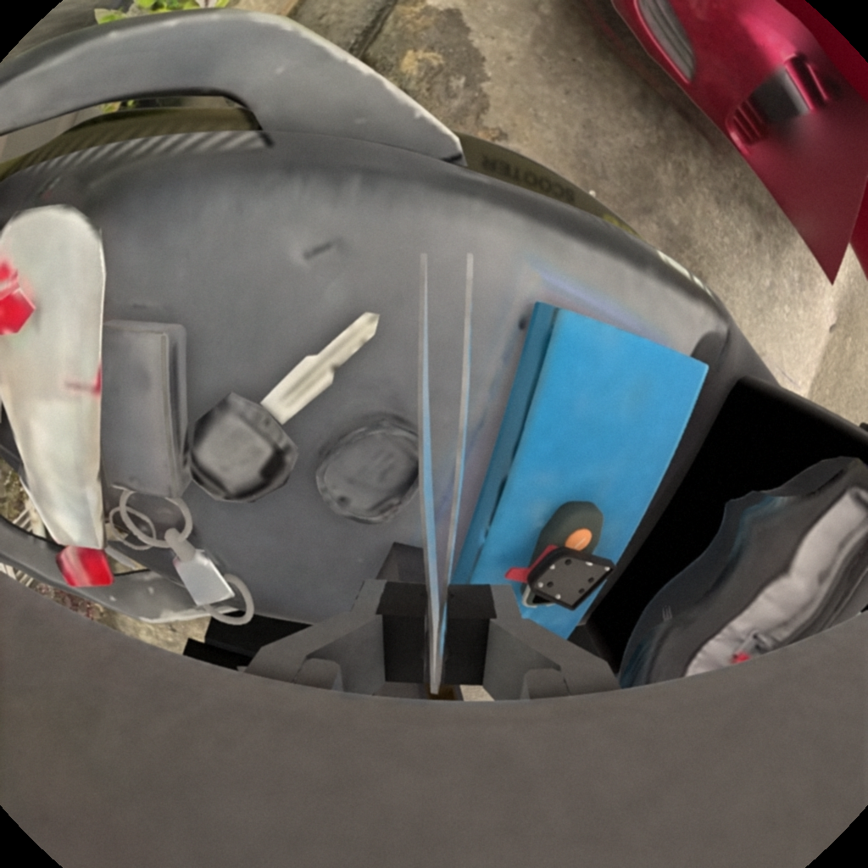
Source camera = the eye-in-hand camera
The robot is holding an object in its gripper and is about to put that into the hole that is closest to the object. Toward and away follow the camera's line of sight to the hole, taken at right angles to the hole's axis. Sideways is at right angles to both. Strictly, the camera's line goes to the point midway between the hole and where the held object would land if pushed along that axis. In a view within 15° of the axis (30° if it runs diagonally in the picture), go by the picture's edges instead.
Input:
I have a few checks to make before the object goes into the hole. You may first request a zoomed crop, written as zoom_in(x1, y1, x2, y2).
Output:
zoom_in(340, 620, 520, 800)
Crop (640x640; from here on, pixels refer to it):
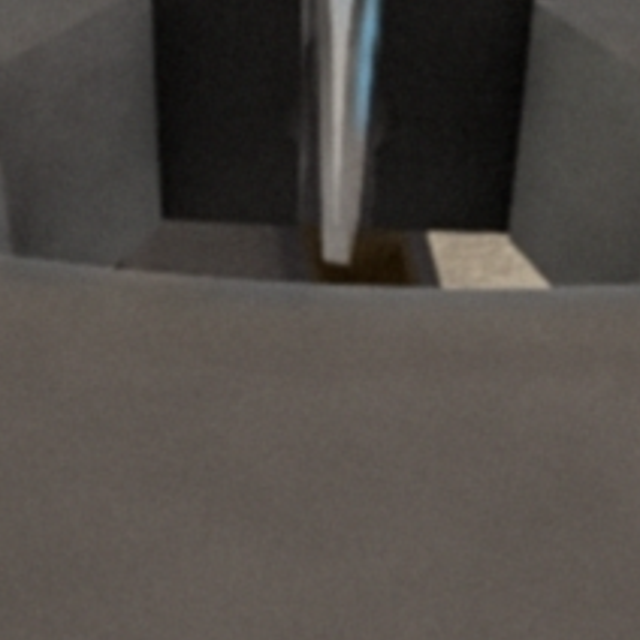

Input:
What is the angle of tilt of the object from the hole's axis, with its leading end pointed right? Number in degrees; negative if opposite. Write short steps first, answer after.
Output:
Leading end at (342,239)
20 mm back along its center line: (346,84)
If it were straight, that would be at (455,107)
The difference has a component of 94.9 px left
At about 13.7 px/mm, that's 94.9 / 13.7 = 6.9 mm
Its rear end leans asin(6.9 / 20) = 20° that way, so its leading end points right
So: 20

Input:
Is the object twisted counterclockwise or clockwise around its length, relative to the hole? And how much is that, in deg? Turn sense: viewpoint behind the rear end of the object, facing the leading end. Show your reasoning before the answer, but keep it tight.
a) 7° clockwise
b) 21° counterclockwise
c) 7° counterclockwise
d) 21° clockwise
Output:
Across its leading end, its midline runs from (330,237) to (353,240)
Matched to the hole, that would run from (331,241) to (353,237)
So it's rolled about 21° clockwise
So: d

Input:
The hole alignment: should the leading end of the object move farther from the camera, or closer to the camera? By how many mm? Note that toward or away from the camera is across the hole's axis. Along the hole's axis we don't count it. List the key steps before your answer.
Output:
Leading end at (342,239), hole at (372,307)
Gap along the axis ≈ 10.1 mm
Pushed straight in, it lands at (293,292)
Its miss has a component of 38.2 px closer to the camera
Scale that way ≈ 8.95 px/mm
Offset = 38.2 / 8.95 = 4.3 mm
So: 4.3 mm farther

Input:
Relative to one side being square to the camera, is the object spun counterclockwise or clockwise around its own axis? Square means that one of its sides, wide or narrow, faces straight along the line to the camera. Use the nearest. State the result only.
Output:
Clockwise
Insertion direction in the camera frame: [-0.40, 0.86, 0.33]
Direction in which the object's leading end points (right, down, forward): [-0.01, 0.95, 0.31]
